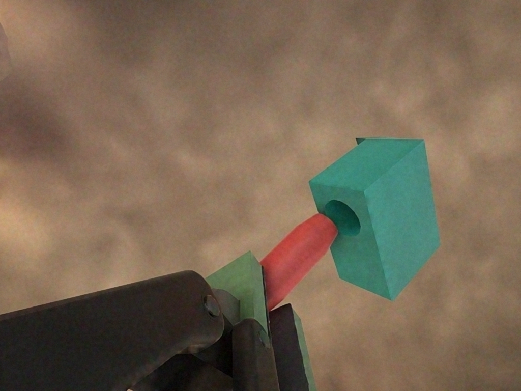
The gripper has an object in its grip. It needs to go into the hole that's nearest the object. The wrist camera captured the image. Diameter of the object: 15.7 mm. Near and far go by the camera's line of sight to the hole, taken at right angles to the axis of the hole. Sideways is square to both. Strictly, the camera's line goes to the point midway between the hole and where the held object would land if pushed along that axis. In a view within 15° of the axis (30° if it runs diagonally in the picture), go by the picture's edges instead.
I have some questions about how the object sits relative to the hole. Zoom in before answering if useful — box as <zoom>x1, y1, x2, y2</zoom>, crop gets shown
<zoom>240, 160, 410, 330</zoom>
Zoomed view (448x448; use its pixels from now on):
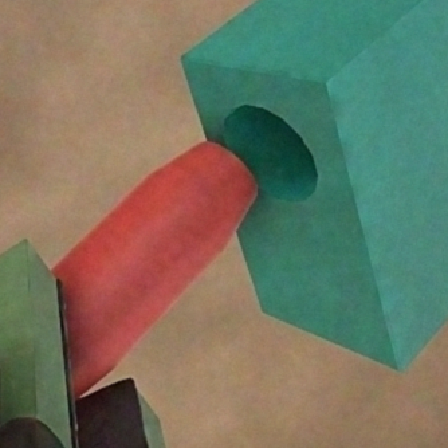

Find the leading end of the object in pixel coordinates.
(226,170)

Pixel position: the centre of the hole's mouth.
(268,154)

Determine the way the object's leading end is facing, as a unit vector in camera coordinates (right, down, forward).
[0.70, -0.62, 0.37]

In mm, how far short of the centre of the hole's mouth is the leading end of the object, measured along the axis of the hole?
2 mm

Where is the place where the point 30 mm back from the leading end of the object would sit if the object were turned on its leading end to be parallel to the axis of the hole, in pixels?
(87,288)

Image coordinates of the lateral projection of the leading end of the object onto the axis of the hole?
(258,162)

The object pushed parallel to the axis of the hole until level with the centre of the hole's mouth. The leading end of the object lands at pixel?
(235,162)

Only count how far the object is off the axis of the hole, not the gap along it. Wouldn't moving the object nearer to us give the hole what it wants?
Yes

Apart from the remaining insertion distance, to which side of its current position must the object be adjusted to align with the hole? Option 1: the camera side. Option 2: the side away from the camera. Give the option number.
1

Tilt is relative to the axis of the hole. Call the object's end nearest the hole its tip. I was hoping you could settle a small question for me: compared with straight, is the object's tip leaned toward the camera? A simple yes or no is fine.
Yes

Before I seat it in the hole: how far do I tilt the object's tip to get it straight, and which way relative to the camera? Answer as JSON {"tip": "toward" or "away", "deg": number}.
{"tip": "away", "deg": 7}

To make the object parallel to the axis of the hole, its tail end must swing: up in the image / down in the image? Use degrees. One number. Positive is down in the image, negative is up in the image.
-5

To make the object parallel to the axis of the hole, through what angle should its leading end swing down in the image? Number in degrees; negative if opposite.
+5

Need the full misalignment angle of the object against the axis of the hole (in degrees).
8°
